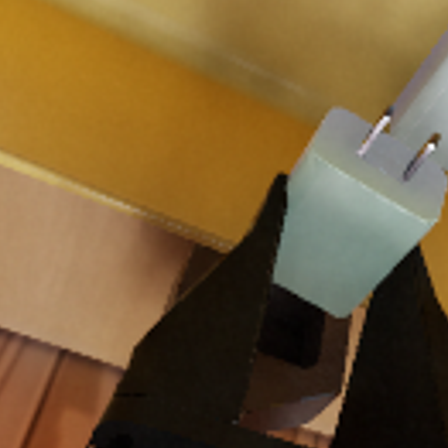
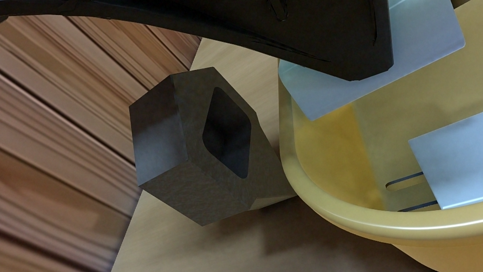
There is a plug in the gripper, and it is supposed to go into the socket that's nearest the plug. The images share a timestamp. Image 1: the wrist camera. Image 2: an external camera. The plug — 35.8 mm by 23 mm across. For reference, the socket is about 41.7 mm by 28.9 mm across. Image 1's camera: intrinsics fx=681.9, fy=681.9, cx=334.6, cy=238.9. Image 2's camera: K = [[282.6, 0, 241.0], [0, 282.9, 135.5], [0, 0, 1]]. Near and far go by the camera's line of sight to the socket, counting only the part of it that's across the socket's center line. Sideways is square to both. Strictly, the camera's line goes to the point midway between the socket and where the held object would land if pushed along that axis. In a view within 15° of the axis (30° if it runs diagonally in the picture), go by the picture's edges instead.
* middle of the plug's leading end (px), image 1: [305, 265]
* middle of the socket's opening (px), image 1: [267, 316]
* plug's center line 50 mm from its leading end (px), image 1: [388, 156]
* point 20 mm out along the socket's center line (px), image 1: [290, 285]
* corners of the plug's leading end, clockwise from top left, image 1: [265, 210], [366, 268], [347, 323], [238, 263]
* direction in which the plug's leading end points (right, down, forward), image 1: [-0.44, 0.56, 0.70]
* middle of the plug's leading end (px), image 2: [296, 79]
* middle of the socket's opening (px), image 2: [230, 130]
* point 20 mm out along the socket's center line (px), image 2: [266, 110]
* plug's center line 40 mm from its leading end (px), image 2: [405, 15]
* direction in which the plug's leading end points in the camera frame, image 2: [-0.78, 0.41, 0.48]
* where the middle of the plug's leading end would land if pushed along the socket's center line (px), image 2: [224, 121]
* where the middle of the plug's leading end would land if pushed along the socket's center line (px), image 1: [260, 325]
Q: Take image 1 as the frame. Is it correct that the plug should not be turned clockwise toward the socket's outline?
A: Yes
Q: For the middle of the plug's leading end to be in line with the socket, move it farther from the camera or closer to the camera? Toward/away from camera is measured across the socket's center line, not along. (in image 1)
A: farther
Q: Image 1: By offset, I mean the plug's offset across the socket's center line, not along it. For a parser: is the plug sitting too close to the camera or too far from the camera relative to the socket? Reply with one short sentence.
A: It is too close to the camera.
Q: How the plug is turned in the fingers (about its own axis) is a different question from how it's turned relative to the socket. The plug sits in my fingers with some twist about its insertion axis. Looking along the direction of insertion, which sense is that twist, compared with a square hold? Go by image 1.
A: Clockwise
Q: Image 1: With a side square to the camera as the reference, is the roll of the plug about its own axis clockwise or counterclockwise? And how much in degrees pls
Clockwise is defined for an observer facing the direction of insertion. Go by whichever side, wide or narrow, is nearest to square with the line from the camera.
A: counterclockwise, 11 deg
